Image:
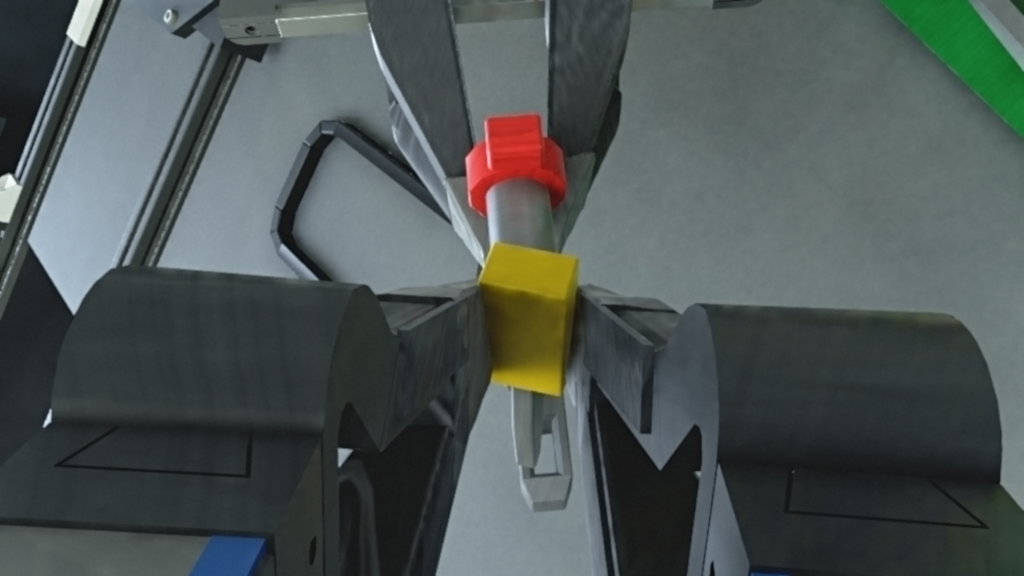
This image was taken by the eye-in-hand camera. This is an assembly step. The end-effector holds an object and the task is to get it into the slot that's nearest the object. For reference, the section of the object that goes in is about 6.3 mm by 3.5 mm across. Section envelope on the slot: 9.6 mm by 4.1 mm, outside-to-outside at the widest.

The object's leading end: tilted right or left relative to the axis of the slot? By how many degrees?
left, 1°
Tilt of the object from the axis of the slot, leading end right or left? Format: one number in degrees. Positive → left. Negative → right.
1
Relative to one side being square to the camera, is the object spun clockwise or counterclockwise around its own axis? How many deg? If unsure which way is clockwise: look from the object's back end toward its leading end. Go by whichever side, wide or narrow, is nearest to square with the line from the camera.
clockwise, 14°
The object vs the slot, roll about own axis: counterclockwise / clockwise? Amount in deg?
clockwise, 19°
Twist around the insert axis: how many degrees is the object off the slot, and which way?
19°, clockwise
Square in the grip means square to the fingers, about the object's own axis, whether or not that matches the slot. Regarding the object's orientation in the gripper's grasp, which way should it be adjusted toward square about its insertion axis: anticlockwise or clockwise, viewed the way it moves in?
Anticlockwise
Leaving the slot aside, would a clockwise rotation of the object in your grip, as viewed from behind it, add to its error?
Yes
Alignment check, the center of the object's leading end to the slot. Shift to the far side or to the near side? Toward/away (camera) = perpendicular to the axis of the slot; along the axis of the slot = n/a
far side
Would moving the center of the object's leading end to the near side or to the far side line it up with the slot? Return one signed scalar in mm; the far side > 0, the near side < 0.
3.6
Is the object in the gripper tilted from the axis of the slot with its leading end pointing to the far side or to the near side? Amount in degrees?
near side, 13°
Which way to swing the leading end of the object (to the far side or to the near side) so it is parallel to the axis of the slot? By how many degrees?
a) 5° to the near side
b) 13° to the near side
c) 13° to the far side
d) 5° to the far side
c
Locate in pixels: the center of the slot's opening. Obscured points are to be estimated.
(543, 445)
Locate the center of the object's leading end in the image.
(528, 457)
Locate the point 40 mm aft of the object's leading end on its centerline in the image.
(528, 306)
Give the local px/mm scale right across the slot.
5.7
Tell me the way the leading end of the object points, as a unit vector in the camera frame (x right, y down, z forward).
[0.01, 0.65, 0.76]
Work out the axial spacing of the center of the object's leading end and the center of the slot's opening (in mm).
4.0 mm
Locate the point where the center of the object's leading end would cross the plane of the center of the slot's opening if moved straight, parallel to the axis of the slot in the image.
(528, 465)
